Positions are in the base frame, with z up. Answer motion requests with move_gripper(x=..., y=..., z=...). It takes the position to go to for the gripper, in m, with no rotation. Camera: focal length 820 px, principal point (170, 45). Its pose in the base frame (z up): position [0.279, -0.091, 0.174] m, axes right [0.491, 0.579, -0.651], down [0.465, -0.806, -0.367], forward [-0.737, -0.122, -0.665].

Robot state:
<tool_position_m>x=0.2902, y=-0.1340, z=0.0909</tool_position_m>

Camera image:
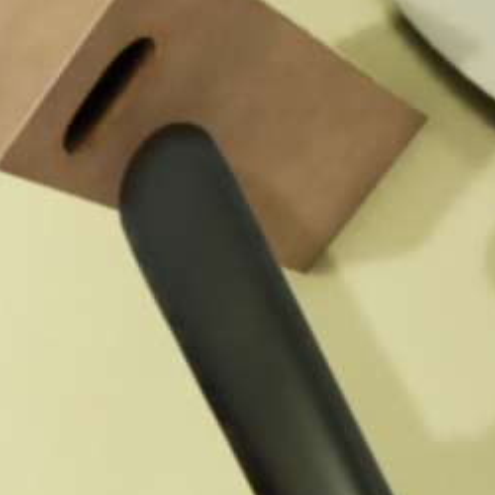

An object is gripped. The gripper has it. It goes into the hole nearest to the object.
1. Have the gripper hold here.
move_gripper(x=0.2902, y=-0.1340, z=0.0909)
